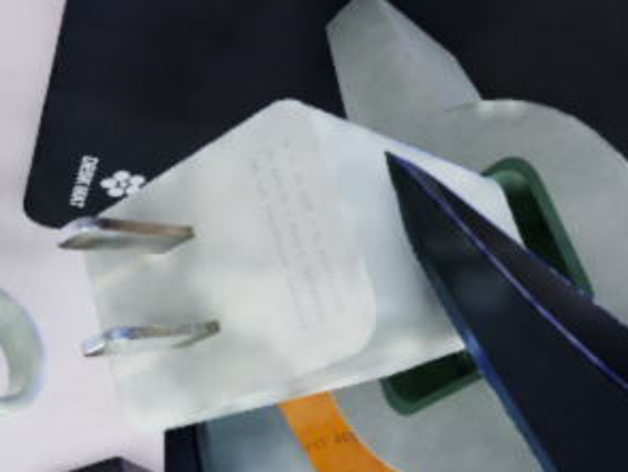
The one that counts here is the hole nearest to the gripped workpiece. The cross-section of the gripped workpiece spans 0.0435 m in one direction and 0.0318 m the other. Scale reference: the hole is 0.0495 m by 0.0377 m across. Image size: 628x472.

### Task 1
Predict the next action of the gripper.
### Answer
Tilt the gripped workpiece's tail end 7° up in the image and 11° away from the camera, pivoting on its leading end. Roll it 7° counterclockwise, as seen from its tail end. Then slide it straight in.

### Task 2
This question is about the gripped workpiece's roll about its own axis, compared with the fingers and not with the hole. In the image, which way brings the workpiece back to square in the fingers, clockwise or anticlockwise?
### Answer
anticlockwise

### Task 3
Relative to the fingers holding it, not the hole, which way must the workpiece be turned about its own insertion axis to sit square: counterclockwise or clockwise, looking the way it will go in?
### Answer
Counterclockwise

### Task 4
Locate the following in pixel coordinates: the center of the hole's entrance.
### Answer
(456, 287)

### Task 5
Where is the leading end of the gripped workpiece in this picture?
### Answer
(432, 280)

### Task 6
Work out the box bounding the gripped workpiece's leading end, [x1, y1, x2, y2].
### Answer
[329, 168, 553, 382]

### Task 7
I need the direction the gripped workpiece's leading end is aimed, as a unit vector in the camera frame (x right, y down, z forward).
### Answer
[0.47, 0.02, 0.88]

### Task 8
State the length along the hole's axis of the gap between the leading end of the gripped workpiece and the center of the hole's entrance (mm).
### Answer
9.4

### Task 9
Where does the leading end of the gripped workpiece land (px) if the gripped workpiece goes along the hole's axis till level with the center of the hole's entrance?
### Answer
(455, 287)

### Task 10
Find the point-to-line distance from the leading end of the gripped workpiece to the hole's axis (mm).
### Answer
0.4
